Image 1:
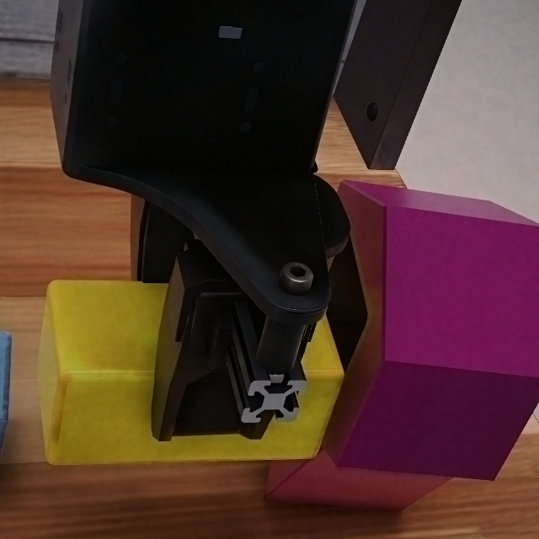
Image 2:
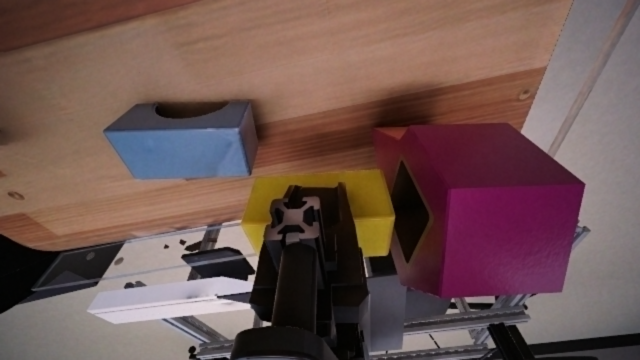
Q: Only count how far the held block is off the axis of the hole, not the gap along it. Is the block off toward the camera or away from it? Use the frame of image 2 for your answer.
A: away
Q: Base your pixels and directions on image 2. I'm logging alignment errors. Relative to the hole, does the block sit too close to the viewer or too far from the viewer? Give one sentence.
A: It sits too far from the viewer.
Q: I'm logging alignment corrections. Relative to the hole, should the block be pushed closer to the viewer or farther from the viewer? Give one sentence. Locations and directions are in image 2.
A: It should be pushed closer to the viewer.
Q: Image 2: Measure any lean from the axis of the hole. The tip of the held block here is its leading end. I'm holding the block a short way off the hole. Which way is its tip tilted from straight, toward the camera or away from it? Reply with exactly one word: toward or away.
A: toward
